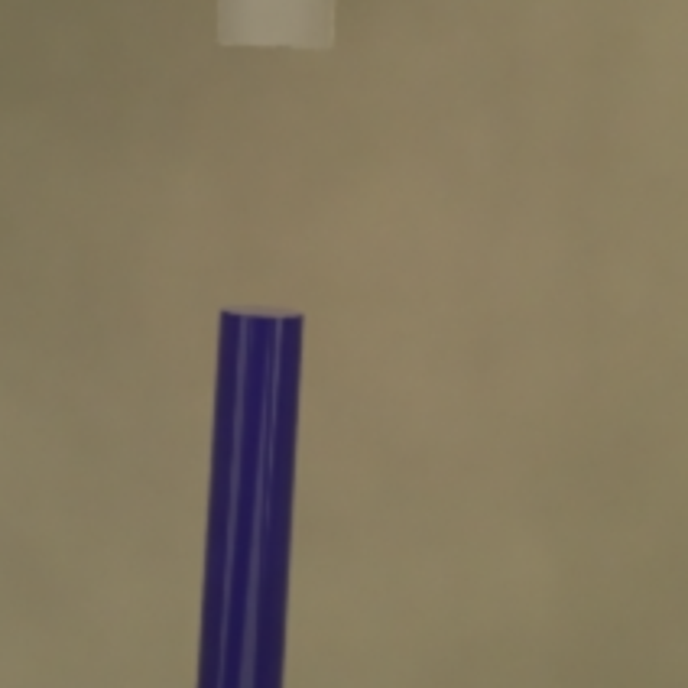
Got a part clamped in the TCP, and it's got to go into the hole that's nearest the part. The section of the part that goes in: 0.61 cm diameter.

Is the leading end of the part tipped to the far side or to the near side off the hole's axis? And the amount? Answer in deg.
far side, 5°
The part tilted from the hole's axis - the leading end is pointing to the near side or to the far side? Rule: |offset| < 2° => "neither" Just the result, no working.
far side
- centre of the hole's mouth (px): (274, 46)
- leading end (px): (261, 311)
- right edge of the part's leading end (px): (304, 313)
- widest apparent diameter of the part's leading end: 85 px
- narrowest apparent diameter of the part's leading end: 10 px
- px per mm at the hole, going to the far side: 0.1
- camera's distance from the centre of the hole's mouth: 8.7 cm
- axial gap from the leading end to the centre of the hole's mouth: 18.5 mm
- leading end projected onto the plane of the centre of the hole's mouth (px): (276, 46)
